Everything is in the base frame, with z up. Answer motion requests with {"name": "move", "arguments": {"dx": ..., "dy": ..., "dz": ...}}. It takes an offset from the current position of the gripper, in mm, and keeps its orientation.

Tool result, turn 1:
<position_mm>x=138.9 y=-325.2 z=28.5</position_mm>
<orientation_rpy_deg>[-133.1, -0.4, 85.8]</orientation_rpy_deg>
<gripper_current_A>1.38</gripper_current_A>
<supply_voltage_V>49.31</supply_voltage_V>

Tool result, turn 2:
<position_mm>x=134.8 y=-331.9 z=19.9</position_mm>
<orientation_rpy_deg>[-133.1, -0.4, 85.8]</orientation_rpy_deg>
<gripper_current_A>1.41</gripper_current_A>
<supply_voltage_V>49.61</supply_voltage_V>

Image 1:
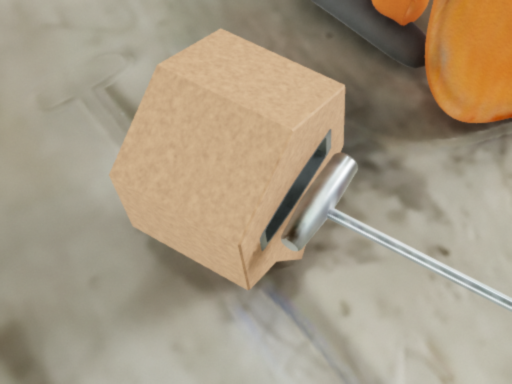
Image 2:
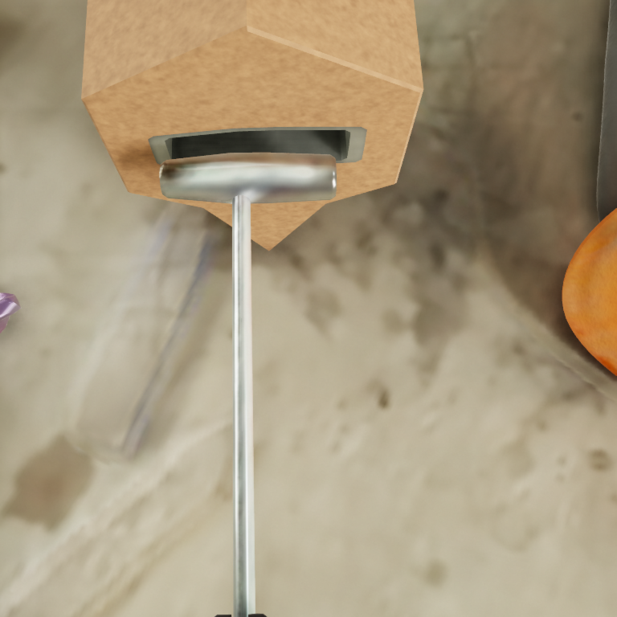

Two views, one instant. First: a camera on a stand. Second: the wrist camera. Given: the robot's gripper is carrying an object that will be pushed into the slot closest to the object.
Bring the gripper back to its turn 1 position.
{"name": "move", "arguments": {"dx": 4.1, "dy": 6.7, "dz": 8.6}}
